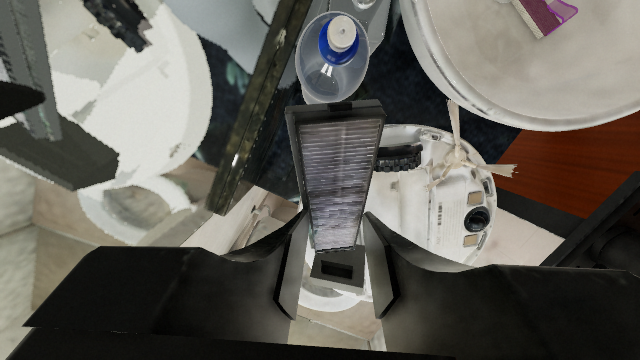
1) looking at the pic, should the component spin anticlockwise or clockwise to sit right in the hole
clockwise
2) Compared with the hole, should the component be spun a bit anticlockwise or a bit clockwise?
clockwise
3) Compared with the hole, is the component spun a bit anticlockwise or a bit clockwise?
anticlockwise
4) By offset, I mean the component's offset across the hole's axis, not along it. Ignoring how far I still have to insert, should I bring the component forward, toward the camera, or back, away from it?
I should bring it back.
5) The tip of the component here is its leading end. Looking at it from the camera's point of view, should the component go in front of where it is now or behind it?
behind
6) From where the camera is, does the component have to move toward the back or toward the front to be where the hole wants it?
back
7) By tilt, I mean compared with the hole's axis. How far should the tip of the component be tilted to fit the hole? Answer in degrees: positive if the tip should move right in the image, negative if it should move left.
+3°
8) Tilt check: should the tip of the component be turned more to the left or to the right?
right
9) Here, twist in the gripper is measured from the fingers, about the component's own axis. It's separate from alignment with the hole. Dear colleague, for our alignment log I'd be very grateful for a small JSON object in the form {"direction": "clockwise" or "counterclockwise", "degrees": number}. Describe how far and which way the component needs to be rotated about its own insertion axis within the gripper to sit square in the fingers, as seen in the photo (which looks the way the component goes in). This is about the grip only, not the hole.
{"direction": "clockwise", "degrees": 9}
